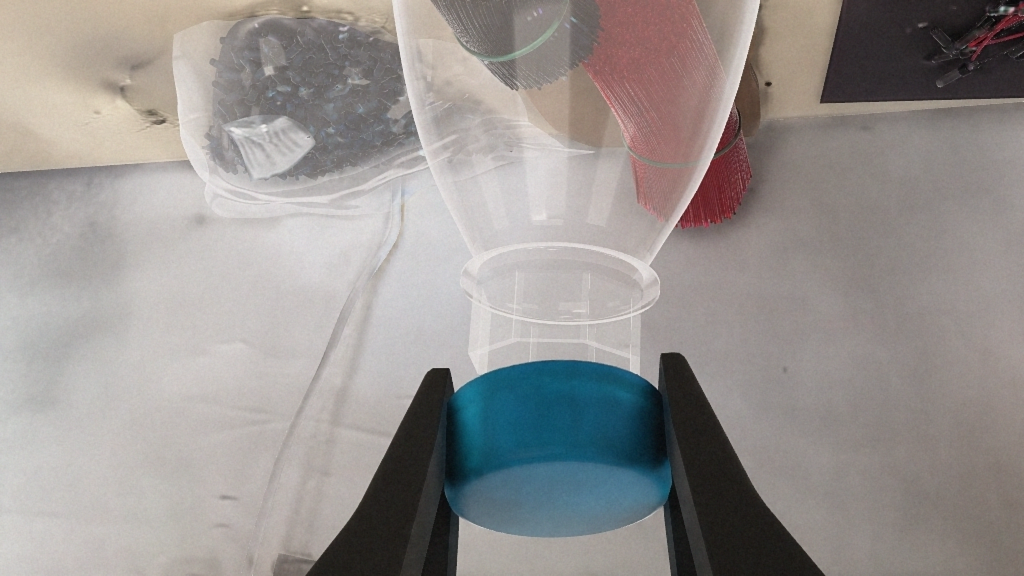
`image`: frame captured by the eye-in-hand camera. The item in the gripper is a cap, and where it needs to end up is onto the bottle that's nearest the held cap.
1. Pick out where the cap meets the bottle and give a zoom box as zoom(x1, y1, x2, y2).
zoom(320, 196, 700, 576)
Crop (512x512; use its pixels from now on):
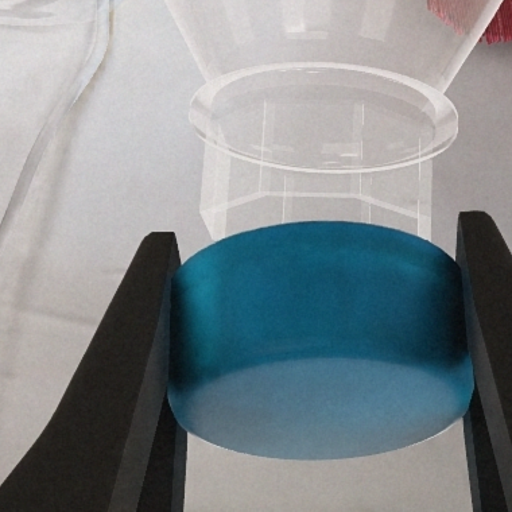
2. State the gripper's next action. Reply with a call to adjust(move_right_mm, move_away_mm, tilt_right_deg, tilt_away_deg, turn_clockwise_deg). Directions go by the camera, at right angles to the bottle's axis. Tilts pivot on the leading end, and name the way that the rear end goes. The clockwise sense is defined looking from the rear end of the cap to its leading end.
adjust(-0.2, -0.1, -5, 11, 0)
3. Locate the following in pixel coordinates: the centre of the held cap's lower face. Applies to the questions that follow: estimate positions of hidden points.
(316, 290)
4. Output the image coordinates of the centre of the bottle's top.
(317, 229)
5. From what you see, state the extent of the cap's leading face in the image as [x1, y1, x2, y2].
[168, 218, 464, 350]
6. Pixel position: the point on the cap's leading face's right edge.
(463, 287)
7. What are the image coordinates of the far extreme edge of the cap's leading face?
(315, 350)
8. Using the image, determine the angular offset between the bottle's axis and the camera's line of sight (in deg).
73°
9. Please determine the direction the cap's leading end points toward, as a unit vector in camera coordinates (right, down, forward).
[-0.02, -0.84, 0.54]
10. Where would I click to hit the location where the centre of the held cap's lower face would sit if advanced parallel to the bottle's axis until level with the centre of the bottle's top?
(319, 229)
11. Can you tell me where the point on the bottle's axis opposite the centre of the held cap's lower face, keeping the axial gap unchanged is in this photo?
(314, 289)
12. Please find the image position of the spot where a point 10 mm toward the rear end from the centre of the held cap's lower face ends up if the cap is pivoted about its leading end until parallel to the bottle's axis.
(311, 380)
